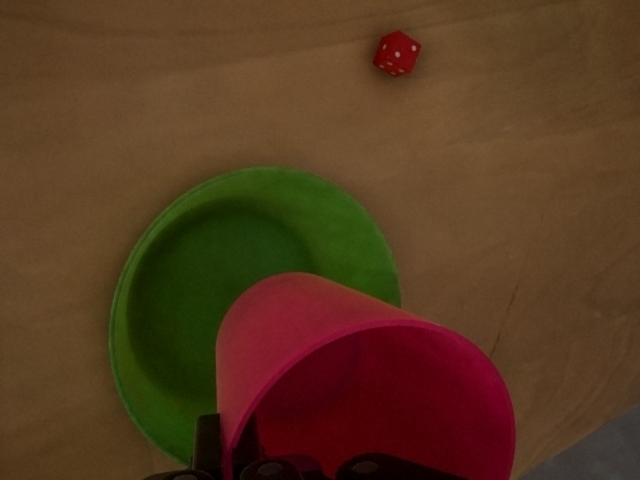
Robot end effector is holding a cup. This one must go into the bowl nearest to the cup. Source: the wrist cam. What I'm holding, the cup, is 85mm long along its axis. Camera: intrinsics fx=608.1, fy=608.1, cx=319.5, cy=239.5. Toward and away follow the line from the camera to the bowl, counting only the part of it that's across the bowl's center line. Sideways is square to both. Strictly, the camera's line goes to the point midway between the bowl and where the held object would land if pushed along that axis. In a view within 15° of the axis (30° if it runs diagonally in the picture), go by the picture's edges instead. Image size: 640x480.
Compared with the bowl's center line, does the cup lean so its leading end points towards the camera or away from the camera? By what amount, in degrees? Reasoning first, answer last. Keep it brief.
Leading end at [290, 344]
50 mm back along its center line: [334, 404]
If it were straight, that would be at [358, 382]
The difference has a component of 10.1 px towards the camera
At about 2.79 px/mm, that's 10.1 / 2.79 = 3.6 mm
Its back end leans asin(3.6 / 50) = 4° that way, so its leading end points away from the camera
Final answer: Away, 4 deg

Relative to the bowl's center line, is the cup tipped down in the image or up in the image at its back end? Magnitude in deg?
Down, 10 deg

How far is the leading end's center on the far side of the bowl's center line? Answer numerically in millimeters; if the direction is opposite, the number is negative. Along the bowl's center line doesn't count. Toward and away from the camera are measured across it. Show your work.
Leading end at [290, 344], bowl at [272, 324]
Gap along the axis ≈ 8.6 mm
Pushed straight in, it lands at [281, 339]
Its miss has a component of 16.2 px away from the camera
Scale that way ≈ 2.33 px/mm
Offset = 16.2 / 2.33 = 7.0 mm
Final answer: 7.0
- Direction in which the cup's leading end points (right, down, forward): [-0.30, -0.19, 0.93]
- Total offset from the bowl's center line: 7.8 mm
